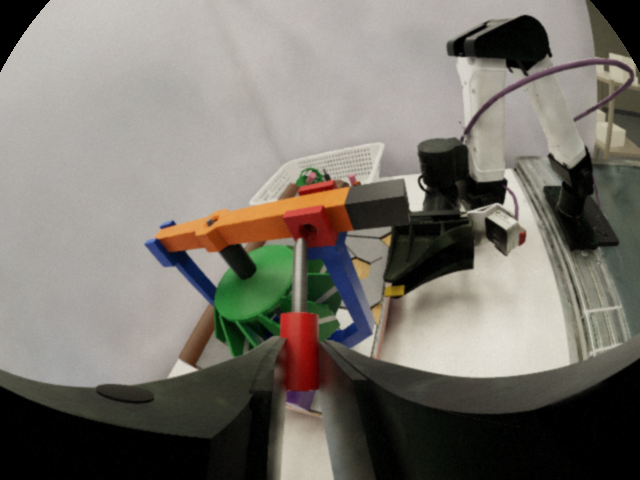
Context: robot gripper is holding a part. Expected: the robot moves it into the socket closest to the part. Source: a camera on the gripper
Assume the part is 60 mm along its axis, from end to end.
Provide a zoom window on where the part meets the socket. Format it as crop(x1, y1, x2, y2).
crop(250, 210, 350, 310)
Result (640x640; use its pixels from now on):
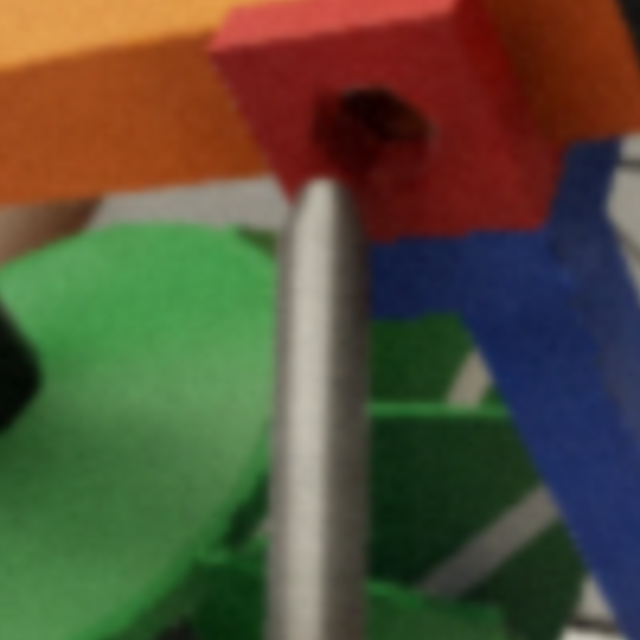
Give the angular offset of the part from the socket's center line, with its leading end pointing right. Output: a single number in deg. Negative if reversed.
-20
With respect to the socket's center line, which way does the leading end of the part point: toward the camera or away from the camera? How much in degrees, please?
toward, 14°
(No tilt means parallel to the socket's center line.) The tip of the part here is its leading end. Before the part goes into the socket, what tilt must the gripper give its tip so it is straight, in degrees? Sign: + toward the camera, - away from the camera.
-14°
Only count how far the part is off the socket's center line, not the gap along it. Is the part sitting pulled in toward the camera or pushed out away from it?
Pushed out away from the camera, 3.4 mm.
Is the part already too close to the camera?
No
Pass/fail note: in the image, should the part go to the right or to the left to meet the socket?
To the right
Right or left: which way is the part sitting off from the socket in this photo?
left
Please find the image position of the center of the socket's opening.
(373, 138)
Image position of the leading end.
(325, 188)
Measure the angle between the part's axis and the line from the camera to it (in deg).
64°
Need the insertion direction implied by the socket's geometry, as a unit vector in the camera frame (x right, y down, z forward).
[0.26, -0.68, 0.69]
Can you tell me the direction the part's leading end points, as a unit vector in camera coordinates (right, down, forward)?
[-0.01, -0.90, 0.44]
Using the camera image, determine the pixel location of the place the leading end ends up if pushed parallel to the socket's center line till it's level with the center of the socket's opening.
(337, 161)
